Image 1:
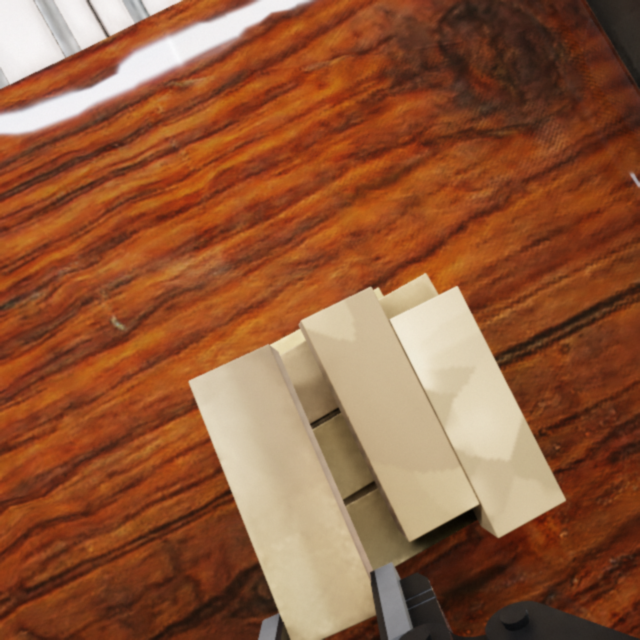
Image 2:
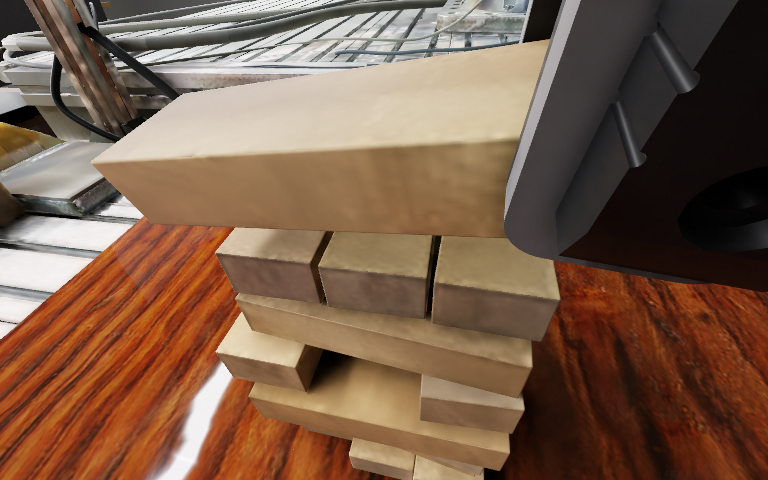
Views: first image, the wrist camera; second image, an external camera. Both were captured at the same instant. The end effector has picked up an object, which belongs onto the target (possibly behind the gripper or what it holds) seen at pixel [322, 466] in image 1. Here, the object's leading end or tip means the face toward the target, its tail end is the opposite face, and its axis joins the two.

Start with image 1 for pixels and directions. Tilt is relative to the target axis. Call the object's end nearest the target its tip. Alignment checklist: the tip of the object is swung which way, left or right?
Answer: right
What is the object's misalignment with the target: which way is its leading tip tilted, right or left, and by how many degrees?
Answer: Right, 11 degrees
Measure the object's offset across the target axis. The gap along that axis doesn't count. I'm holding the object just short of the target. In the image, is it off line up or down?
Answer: down
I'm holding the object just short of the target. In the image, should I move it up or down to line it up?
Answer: up
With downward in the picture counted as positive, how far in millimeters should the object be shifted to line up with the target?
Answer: -2.0 mm
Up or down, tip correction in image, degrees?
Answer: Up 5°
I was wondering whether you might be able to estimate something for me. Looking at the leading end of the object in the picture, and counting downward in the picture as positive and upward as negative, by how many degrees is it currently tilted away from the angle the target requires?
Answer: +5°
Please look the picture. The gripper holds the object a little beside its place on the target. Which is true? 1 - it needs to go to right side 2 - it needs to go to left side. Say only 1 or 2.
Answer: 1
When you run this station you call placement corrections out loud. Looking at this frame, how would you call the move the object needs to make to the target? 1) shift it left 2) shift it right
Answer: 2
